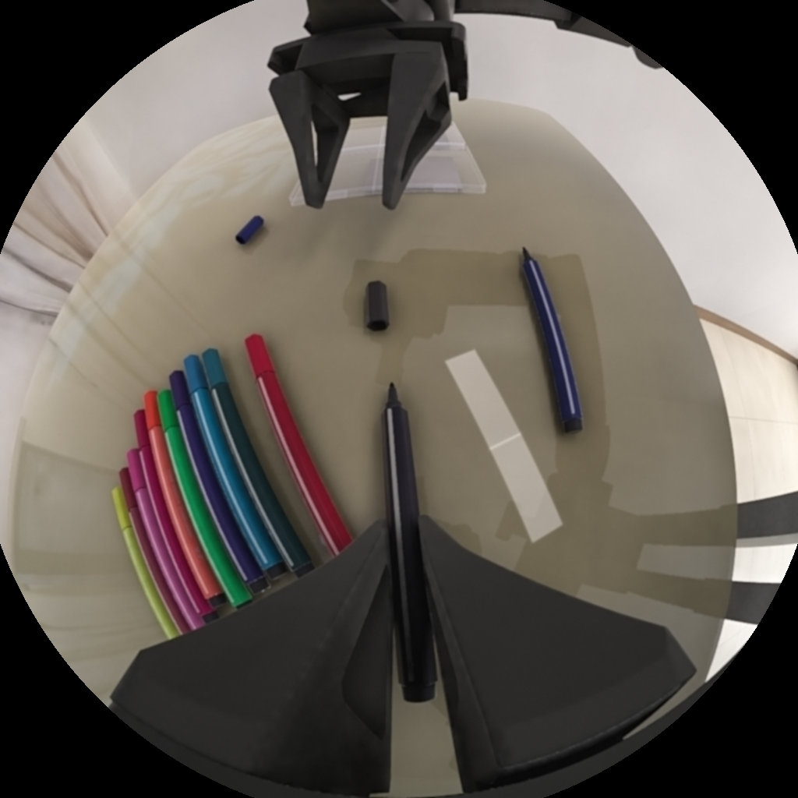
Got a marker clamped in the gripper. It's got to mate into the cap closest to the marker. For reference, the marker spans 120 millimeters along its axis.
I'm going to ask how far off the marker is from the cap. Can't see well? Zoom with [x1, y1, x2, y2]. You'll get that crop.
[280, 310, 490, 520]
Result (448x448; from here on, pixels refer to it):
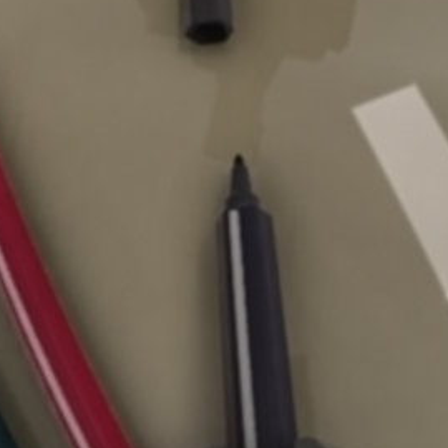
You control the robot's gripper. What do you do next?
Tilt the marker's rear end 20° away from the camera, pivoting on its leading end. Move the marker 4.2 mm left. Then guide it straight in.
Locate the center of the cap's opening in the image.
(209, 33)
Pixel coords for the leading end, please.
(238, 153)
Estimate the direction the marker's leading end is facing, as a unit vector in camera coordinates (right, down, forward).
[-0.08, -0.75, 0.66]
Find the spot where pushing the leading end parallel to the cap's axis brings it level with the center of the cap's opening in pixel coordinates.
(227, 30)
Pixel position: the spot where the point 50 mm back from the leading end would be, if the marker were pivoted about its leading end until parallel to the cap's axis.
(259, 402)
